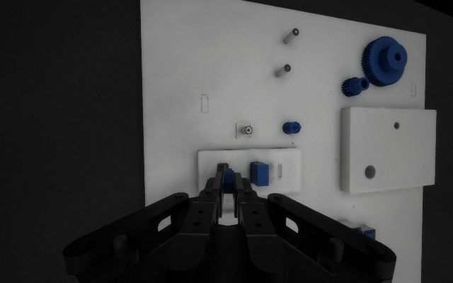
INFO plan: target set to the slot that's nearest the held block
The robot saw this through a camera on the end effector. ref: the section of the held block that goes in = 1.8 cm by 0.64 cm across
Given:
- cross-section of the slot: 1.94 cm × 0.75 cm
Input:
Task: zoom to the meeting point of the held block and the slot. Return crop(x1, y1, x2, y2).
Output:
crop(160, 130, 260, 230)
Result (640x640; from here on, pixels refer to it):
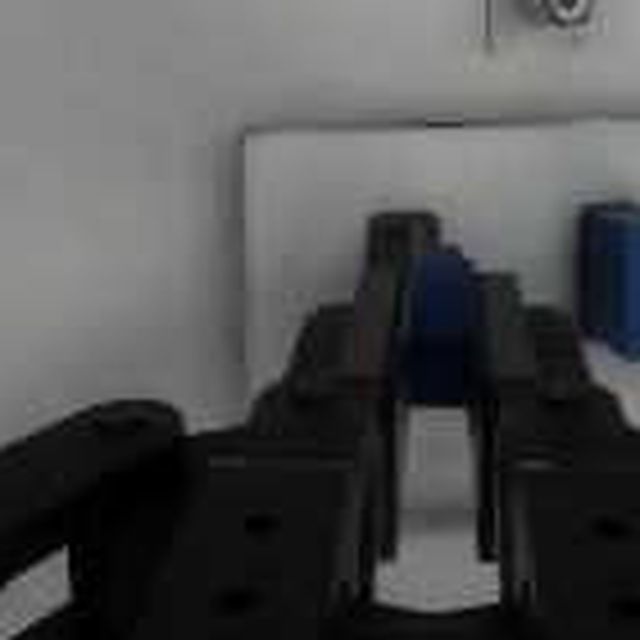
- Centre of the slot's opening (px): [404, 285]
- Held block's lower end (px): [439, 299]
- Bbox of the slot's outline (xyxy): [380, 224, 427, 348]
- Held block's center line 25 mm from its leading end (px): [438, 368]
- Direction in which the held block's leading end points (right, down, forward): [0.01, -0.17, 0.99]
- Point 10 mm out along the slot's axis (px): [418, 300]
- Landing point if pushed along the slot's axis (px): [434, 294]
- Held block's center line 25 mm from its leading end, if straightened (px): [484, 341]
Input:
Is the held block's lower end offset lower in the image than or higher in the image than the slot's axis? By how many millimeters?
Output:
Lower, 1.7 mm
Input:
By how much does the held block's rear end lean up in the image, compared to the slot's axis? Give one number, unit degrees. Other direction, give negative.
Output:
-8
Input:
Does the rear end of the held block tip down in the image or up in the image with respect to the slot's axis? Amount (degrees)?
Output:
Down, 8°
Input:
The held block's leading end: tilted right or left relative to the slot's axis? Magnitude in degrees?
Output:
Right, 14°
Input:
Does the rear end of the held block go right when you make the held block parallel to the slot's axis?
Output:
Yes
